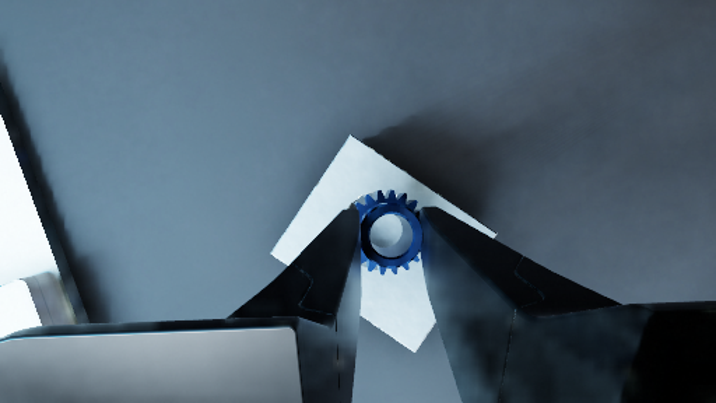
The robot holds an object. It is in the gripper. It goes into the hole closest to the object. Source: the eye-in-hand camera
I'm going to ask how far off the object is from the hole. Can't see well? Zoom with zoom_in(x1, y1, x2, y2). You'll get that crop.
zoom_in(290, 150, 460, 320)
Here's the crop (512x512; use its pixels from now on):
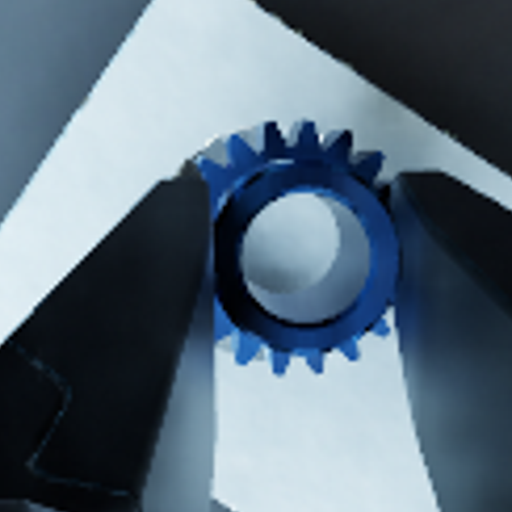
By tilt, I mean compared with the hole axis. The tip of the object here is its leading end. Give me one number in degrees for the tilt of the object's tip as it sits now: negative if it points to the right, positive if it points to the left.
+3°
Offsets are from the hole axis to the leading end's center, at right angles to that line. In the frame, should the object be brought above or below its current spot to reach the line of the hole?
Below
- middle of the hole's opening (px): (269, 242)
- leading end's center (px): (284, 239)
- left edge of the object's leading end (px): (165, 239)
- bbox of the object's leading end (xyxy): [166, 121, 401, 356]
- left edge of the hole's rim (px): (151, 242)
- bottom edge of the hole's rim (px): (269, 361)
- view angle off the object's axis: 7°
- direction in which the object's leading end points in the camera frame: [-0.02, -0.02, 1.00]
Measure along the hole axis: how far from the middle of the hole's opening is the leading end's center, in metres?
Unclear from nearly end-on: roughly 0.006 to 0.022 m. A look from the side would help.
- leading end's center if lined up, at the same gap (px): (272, 254)
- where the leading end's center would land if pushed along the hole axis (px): (280, 229)
